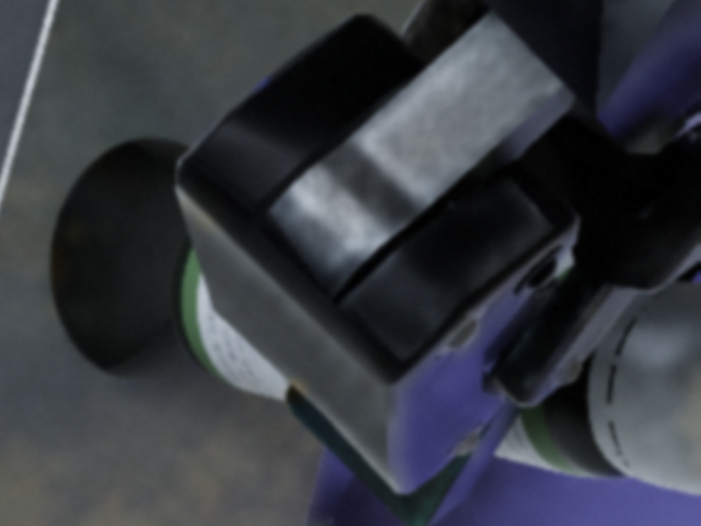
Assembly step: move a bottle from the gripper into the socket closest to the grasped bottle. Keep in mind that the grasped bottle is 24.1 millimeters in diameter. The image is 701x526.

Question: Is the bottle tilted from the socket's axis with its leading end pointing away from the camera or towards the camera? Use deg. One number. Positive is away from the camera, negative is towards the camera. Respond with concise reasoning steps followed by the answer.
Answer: If it were straight, the bottle would be seen about 40° from end-on
It's seen about 44° from end-on
Its back end leans 44 - 40 = 4° away from the camera, so its leading end points towards the camera
Answer: -4

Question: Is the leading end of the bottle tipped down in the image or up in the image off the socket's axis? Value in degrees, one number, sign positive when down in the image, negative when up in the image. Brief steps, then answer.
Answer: Leading end at (234, 281)
50 mm back along its center line: (548, 353)
If it were straight, that would be at (530, 319)
The difference has a component of 31.2 px down in the image
At about 9.33 px/mm, that's 31.2 / 9.33 = 3.3 mm
Its back end leans asin(3.3 / 50) = 4° that way, so its leading end points up in the image
Answer: -4

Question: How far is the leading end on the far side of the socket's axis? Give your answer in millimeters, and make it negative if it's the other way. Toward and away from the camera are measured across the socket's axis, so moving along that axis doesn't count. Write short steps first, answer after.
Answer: Leading end at (234, 281), socket at (147, 259)
Gap along the axis ≈ 4.3 mm
Pushed straight in, it lands at (211, 277)
Its miss has a component of 65.7 px away from the camera
Scale that way ≈ 6.67 px/mm
Offset = 65.7 / 6.67 = 9.9 mm
Answer: 9.9
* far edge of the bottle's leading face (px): (303, 289)
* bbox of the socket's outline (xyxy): [50, 138, 241, 380]
